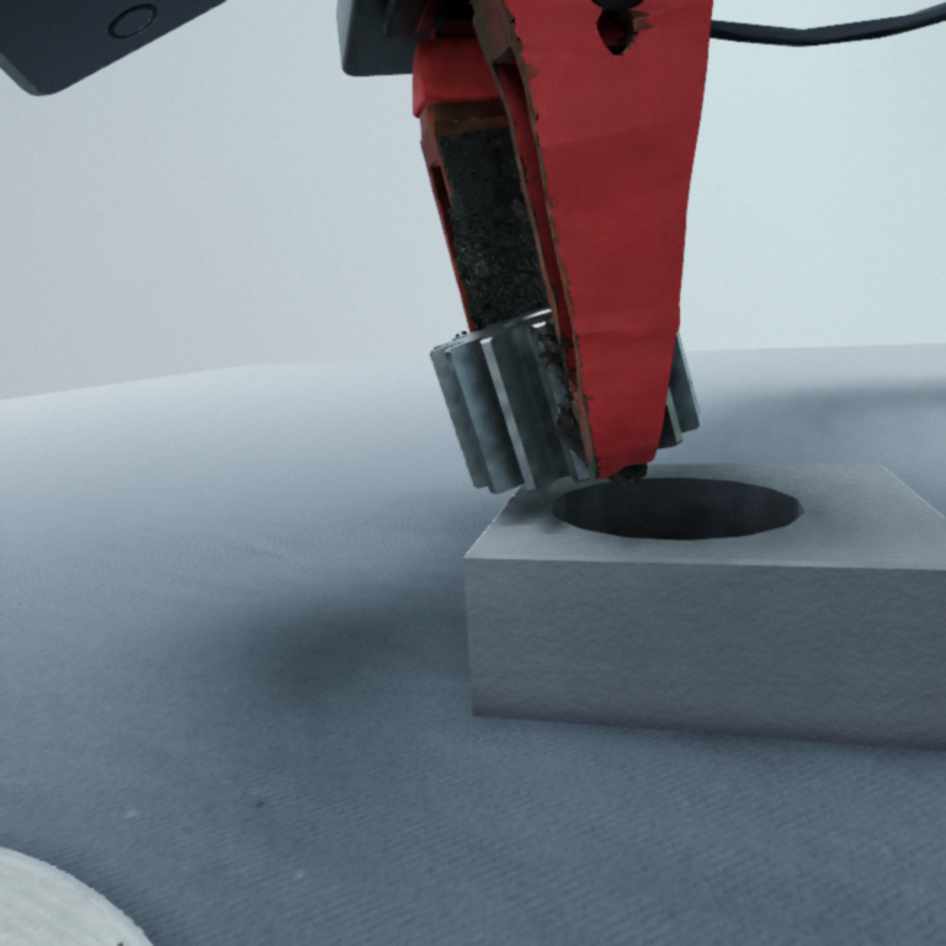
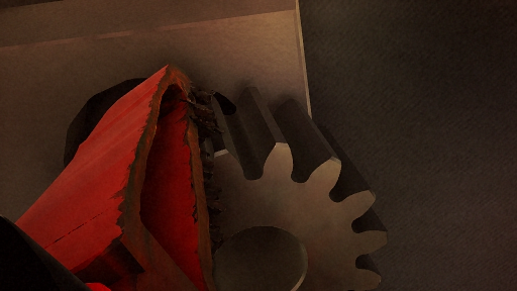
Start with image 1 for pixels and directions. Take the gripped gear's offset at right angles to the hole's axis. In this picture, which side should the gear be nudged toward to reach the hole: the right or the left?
It should be nudged toward the right.

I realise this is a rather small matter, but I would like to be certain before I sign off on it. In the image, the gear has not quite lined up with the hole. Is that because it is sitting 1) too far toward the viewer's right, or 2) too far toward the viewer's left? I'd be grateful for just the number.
2

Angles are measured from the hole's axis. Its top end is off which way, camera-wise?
Toward the camera.

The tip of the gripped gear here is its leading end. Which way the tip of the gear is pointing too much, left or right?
It points too much to the right.

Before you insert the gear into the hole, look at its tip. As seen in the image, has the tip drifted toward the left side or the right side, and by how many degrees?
The right side, 14 degrees

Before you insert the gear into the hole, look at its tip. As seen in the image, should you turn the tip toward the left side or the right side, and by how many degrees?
The left side, 14 degrees
